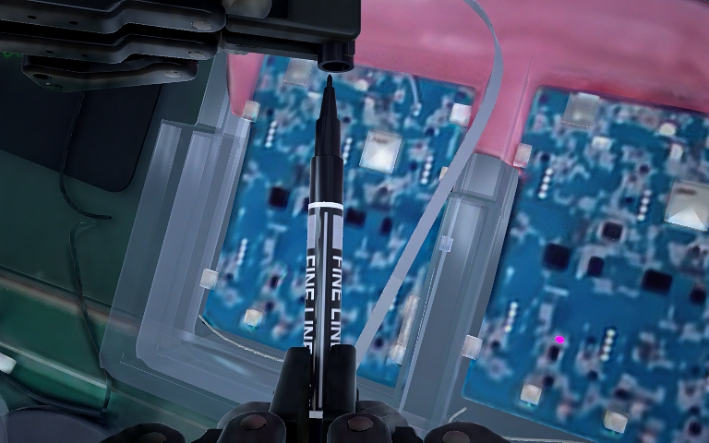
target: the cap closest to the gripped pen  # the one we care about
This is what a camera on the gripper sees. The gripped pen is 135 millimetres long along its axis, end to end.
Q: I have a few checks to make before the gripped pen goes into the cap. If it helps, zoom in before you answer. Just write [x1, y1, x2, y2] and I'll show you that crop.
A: [260, 40, 420, 200]
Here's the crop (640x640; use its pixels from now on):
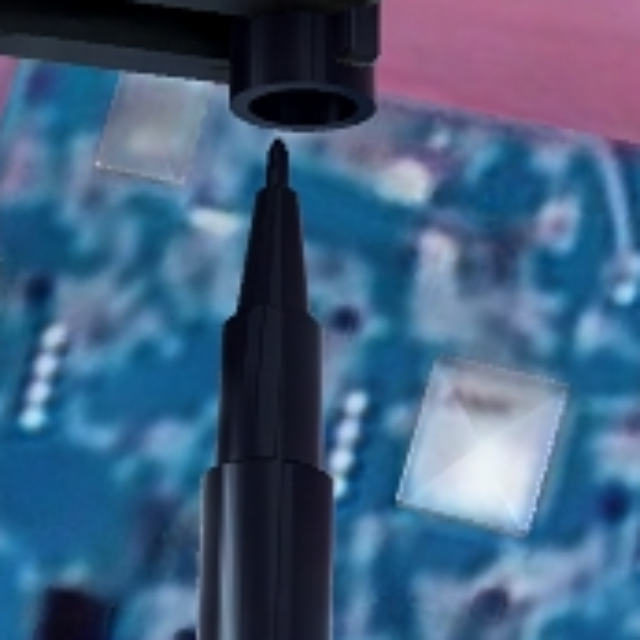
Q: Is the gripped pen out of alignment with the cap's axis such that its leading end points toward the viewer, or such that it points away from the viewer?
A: away
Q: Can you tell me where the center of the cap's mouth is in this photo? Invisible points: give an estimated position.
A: (302, 106)
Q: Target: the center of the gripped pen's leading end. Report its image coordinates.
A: (278, 139)
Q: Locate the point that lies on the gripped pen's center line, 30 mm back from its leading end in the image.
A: (266, 527)
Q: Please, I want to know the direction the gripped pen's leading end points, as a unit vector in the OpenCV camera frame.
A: [0.02, -0.98, 0.19]
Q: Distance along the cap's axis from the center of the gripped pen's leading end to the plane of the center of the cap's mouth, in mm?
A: 2.6 mm
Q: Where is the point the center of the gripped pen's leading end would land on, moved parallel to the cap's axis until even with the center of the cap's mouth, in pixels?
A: (279, 105)
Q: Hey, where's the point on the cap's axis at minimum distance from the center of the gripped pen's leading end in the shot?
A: (302, 140)
